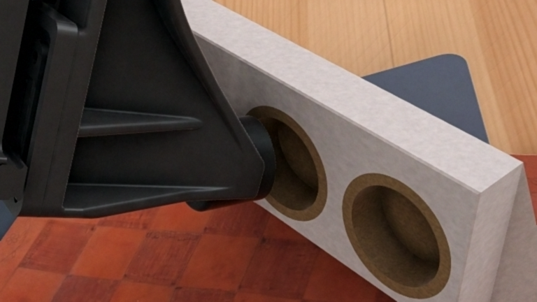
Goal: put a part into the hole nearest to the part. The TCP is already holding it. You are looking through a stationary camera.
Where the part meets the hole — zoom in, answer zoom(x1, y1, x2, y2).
zoom(170, 70, 400, 300)
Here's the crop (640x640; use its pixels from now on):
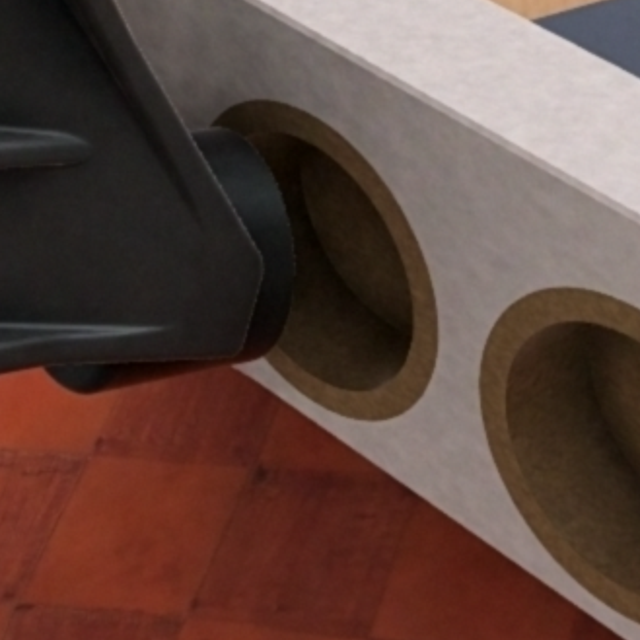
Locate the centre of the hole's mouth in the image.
x=311, y=263
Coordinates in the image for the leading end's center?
x=232, y=244
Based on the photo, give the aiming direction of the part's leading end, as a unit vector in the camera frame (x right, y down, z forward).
[0.85, -0.14, 0.51]
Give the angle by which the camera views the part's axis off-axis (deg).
60
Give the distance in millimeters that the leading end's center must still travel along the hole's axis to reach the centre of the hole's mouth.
6.1 mm
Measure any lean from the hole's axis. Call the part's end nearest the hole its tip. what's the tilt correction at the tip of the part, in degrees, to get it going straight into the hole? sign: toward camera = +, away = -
-2°
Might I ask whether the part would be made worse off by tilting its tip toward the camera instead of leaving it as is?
Yes
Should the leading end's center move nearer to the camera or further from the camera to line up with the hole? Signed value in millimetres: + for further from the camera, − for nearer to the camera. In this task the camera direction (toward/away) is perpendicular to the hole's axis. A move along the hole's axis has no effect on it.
-3.9
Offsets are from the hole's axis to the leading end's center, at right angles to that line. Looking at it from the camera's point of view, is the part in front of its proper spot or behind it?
behind
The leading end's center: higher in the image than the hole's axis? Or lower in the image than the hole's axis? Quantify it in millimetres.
6.6 mm higher
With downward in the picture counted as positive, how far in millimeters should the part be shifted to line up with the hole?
+6.6 mm
